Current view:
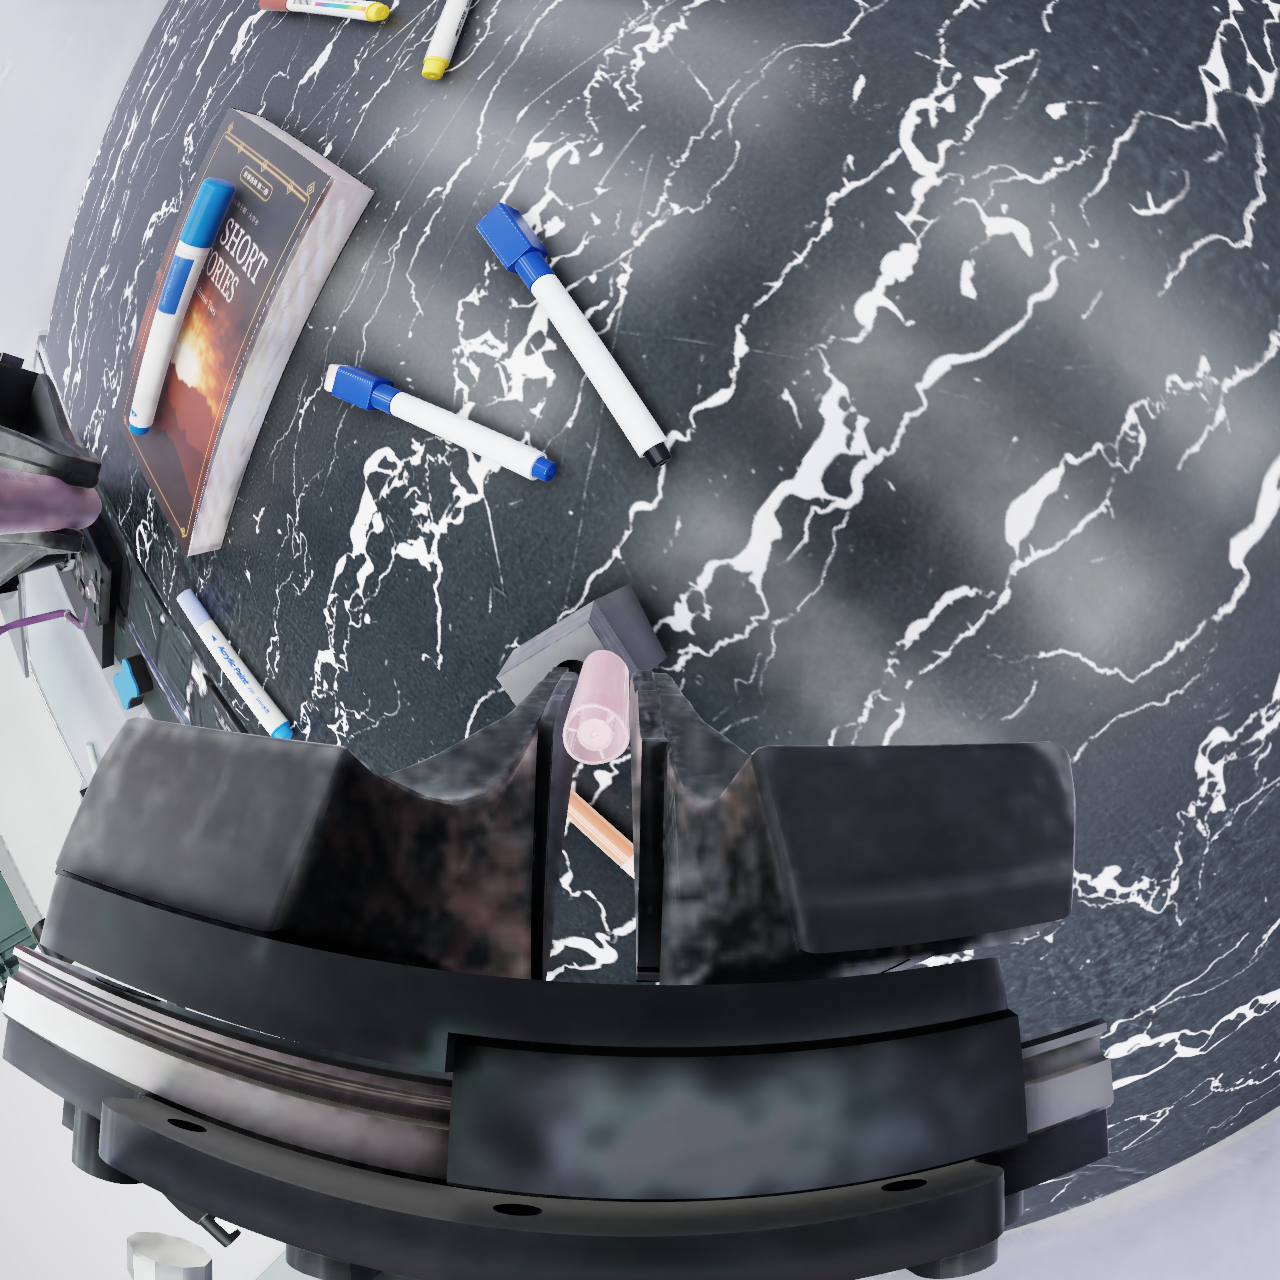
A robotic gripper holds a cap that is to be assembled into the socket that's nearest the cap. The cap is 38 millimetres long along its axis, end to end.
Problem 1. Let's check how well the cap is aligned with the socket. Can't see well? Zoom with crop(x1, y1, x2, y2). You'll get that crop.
crop(510, 590, 700, 780)
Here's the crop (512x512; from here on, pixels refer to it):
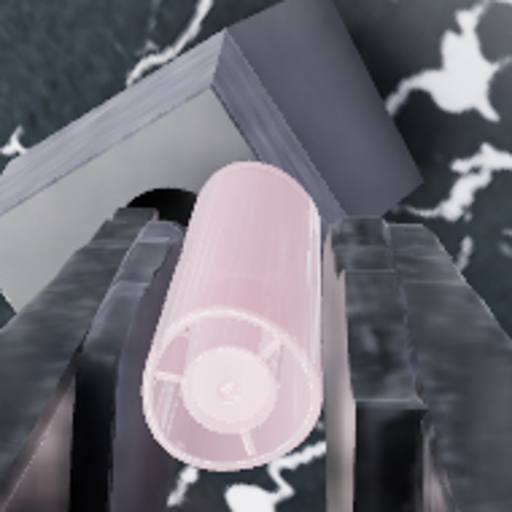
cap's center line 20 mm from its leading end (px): x=242, y=300

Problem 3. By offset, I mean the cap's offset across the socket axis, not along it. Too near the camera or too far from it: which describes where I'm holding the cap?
Too near the camera.

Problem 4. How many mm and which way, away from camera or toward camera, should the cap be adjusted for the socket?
5.6 mm away from the camera.
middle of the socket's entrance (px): x=175, y=258
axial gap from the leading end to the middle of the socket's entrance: 2.5 mm
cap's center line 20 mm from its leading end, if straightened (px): x=245, y=300
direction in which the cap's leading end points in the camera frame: [-0.01, -0.26, 0.97]

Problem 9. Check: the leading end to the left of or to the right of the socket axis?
right
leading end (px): x=254, y=223
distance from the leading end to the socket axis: 8.7 mm
